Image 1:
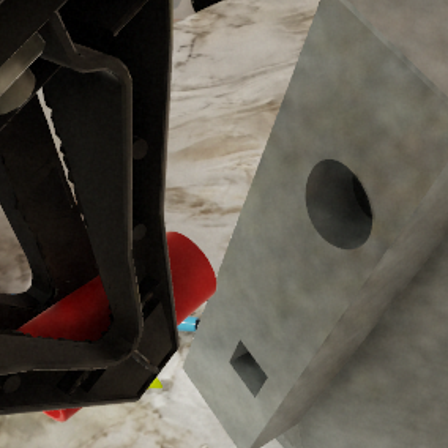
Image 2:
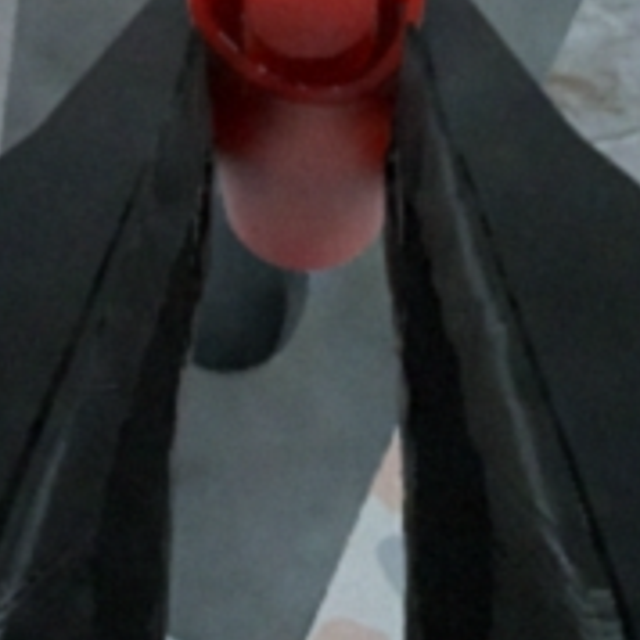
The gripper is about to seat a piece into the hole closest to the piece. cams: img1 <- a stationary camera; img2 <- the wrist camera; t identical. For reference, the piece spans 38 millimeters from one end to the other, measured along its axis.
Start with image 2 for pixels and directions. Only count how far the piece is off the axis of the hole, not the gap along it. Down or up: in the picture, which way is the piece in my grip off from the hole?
up
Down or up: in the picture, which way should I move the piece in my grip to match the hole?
down
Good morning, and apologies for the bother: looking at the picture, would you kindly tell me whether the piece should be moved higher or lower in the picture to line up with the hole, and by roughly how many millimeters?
Lower, by 1.5 mm
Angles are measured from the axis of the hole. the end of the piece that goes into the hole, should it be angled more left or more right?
left
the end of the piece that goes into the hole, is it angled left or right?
right
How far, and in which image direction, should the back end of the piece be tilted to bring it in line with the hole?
10° to the right
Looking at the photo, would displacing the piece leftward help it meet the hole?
Yes
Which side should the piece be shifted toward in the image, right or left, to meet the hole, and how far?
Left, 3.2 mm
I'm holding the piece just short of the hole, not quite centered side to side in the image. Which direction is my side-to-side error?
Rightward.
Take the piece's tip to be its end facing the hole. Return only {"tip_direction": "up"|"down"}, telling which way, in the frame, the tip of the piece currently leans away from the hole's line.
{"tip_direction": "down"}
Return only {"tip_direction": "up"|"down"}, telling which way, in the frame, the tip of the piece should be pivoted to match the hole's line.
{"tip_direction": "up"}
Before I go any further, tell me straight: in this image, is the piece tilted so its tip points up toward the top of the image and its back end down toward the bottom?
No
